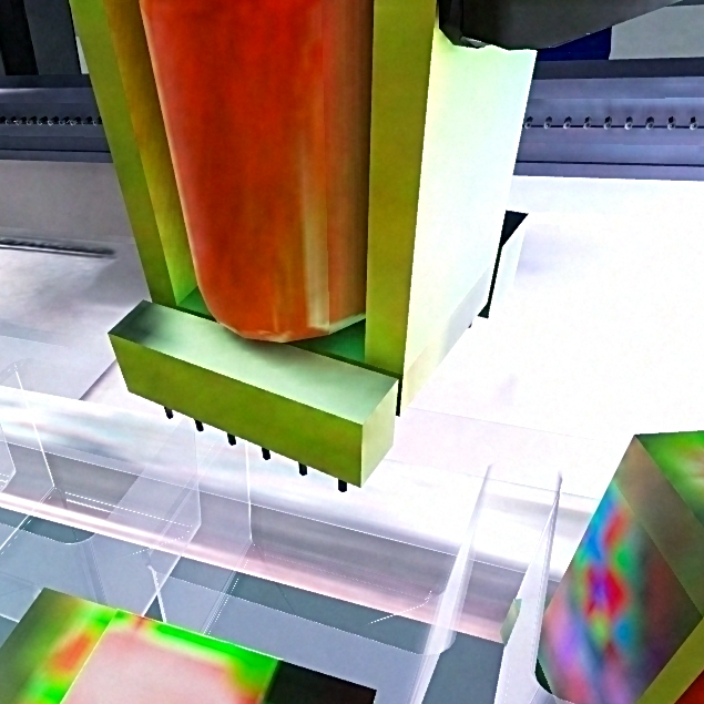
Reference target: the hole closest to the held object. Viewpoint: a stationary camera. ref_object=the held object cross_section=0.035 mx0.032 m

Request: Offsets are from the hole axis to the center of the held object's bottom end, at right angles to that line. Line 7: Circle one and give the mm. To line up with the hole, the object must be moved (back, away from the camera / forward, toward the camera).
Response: Forward, toward the camera, 5 mm
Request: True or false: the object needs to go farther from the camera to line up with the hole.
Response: False
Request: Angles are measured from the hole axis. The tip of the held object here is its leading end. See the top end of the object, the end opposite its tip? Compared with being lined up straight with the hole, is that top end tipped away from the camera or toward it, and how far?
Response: Toward the camera, 9 degrees.
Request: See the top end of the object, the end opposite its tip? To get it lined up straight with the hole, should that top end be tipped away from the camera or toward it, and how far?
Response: Away from the camera, 9 degrees.
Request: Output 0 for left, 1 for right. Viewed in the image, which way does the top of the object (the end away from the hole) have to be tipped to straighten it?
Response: 1
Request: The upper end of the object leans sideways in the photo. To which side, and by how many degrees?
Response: Left, 5°
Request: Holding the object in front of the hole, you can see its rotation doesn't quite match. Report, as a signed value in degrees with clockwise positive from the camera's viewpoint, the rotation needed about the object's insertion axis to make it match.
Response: -14 degrees
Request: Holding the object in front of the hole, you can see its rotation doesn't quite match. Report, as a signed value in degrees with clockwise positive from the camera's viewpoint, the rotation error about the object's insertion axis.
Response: +14 degrees
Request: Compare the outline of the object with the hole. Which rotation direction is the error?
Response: Clockwise
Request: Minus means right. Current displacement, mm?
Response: 2 mm
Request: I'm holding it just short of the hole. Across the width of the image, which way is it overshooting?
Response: To the left.
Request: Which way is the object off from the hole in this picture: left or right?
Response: left
